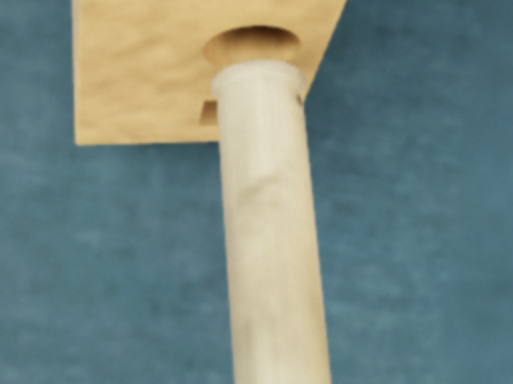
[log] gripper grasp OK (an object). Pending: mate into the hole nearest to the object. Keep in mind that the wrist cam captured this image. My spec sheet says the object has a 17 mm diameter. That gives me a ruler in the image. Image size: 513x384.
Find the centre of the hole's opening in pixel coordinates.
[251, 48]
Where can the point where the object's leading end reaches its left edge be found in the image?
[210, 88]
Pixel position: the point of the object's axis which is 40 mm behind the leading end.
[275, 298]
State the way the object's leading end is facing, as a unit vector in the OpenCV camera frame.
[-0.10, -0.85, 0.52]
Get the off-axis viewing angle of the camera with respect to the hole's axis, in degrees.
63.6°
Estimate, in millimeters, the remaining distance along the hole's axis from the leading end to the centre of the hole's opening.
7.1 mm
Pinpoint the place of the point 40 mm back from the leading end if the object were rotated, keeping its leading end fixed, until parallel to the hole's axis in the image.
[279, 305]
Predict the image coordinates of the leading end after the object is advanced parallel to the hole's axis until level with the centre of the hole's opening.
[255, 49]
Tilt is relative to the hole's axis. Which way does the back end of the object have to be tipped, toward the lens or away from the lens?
Away from the lens
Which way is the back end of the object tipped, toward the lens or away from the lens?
Toward the lens
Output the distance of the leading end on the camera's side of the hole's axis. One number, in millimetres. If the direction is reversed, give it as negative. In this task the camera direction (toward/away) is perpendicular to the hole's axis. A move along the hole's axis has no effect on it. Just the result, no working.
-0.2
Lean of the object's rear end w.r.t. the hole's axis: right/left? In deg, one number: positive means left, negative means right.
+0.8
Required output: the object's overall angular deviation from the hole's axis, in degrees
6.2°
